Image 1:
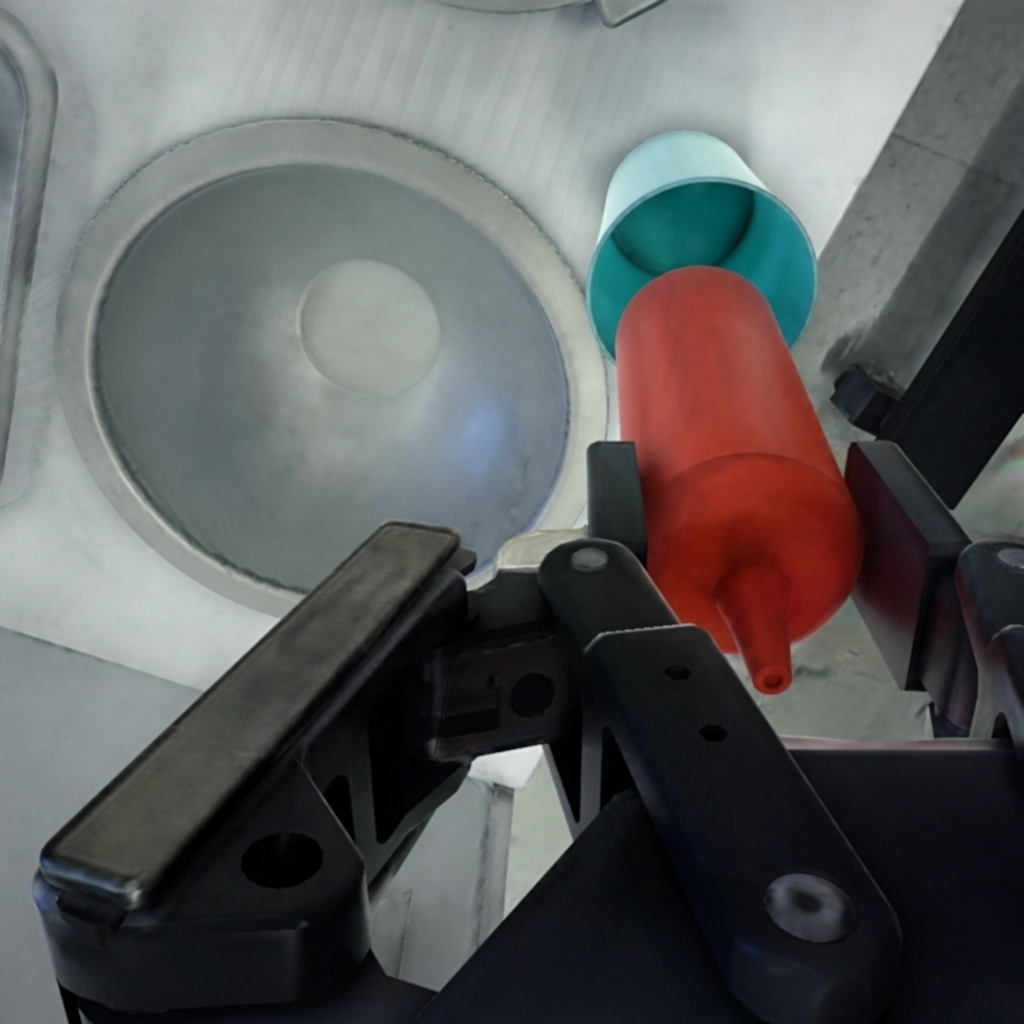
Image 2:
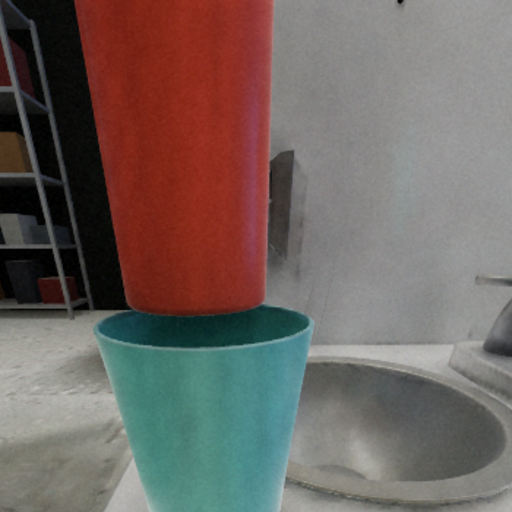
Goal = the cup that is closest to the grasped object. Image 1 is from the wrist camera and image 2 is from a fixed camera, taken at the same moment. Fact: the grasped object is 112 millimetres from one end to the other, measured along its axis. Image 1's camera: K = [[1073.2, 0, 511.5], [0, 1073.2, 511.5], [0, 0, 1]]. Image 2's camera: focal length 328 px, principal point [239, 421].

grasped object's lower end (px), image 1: [694, 340]
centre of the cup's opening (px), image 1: [701, 293]
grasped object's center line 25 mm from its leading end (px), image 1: [706, 389]
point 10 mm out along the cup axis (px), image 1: [705, 310]
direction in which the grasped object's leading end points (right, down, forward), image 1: [0.06, -0.52, 0.85]
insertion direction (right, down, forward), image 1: [0.06, -0.52, 0.85]
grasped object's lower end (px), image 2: [197, 304]
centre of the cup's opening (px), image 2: [206, 318]
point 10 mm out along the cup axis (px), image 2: [203, 271]
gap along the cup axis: 1.7 mm
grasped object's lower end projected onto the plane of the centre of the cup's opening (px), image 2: [198, 311]
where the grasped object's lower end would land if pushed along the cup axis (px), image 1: [694, 337]

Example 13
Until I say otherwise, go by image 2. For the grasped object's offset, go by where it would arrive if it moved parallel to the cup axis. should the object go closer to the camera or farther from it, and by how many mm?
closer to the camera, 9.8 mm

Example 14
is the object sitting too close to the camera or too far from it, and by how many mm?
too far from the camera, 9.8 mm

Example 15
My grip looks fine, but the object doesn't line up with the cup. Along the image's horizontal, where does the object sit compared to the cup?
To the left of it.

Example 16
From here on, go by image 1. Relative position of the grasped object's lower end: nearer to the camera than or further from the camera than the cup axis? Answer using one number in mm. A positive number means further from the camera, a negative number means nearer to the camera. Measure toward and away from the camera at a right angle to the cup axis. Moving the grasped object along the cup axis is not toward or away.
9.3
